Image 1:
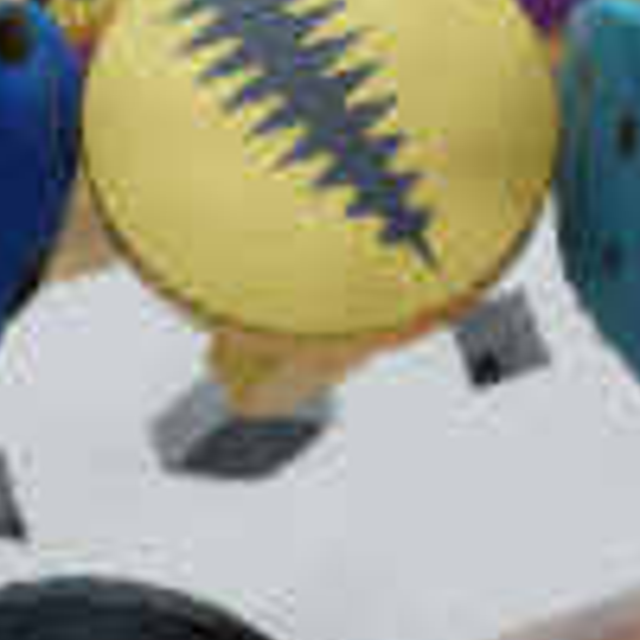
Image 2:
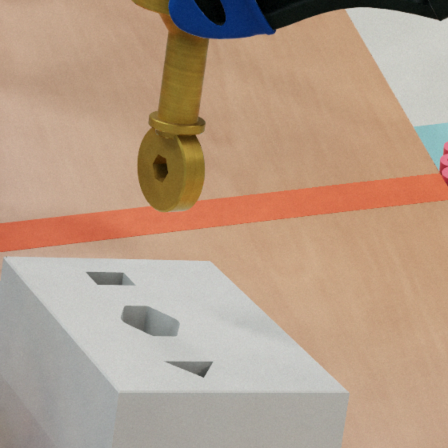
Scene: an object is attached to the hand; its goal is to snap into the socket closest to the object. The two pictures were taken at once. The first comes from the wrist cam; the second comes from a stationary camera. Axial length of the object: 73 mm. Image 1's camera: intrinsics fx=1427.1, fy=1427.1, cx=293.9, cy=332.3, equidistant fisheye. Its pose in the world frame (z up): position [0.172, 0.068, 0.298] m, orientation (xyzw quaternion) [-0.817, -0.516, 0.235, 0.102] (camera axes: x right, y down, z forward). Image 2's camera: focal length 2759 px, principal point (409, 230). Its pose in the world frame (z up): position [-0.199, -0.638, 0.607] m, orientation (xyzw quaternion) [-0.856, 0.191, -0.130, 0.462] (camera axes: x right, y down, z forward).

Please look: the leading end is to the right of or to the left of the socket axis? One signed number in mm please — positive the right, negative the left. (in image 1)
10.7

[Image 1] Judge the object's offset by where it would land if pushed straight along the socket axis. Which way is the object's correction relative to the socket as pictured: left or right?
Left

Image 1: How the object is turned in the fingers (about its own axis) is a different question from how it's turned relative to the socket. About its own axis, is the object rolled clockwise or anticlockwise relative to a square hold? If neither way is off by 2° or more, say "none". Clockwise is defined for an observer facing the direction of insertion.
Anticlockwise

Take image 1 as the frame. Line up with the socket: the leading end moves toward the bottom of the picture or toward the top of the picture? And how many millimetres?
0.4 mm up

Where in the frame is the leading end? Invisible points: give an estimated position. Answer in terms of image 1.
(317, 360)

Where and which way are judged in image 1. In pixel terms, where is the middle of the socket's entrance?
(244, 420)

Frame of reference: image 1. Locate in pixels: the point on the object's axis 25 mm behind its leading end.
(318, 297)

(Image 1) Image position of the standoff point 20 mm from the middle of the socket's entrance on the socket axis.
(239, 386)

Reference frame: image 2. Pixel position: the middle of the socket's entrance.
(150, 320)

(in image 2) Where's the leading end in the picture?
(165, 209)

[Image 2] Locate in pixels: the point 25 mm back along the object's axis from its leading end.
(175, 134)

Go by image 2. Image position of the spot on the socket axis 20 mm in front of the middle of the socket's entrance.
(158, 261)

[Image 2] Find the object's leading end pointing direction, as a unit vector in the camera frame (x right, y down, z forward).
[-0.15, 0.95, 0.28]

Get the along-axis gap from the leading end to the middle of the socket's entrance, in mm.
34.2

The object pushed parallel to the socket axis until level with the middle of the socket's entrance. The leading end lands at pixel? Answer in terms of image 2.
(151, 310)

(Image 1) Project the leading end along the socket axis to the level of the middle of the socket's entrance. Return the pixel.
(314, 423)
